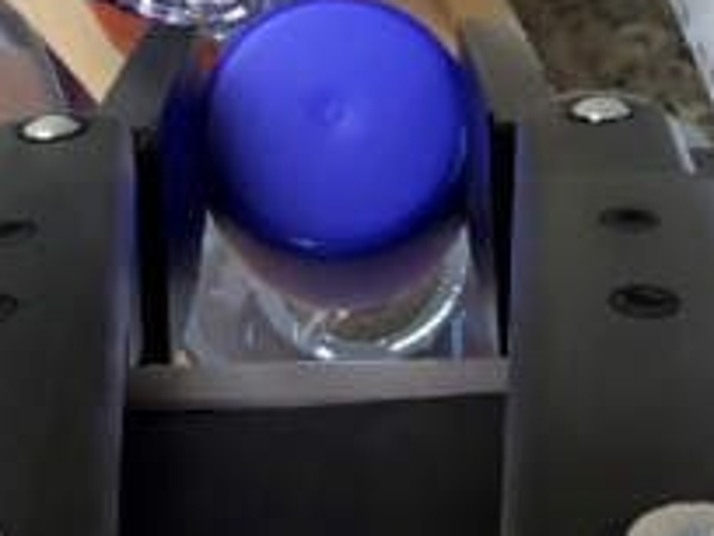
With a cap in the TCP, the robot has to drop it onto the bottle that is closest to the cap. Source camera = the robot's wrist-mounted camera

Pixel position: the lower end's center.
[341, 182]
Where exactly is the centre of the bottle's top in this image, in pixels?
[351, 225]
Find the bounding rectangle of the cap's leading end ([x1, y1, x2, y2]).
[216, 65, 466, 314]
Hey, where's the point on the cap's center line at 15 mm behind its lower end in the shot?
[336, 136]
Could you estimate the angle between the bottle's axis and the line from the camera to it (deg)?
9
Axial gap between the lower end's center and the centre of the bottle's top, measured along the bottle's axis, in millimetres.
Can't tell exactly from nearly end-on: about 22 to 41 mm. A side view would help.
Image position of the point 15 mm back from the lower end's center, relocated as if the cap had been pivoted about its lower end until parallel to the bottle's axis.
[334, 154]
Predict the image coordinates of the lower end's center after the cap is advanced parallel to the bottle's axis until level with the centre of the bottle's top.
[351, 225]
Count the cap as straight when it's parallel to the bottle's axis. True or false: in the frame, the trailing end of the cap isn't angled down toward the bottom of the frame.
True
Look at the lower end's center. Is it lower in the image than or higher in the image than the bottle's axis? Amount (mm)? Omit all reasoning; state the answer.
0.1 mm lower
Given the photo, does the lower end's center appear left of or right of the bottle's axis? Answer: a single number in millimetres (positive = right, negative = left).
-0.1
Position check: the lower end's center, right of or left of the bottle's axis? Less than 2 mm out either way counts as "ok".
ok
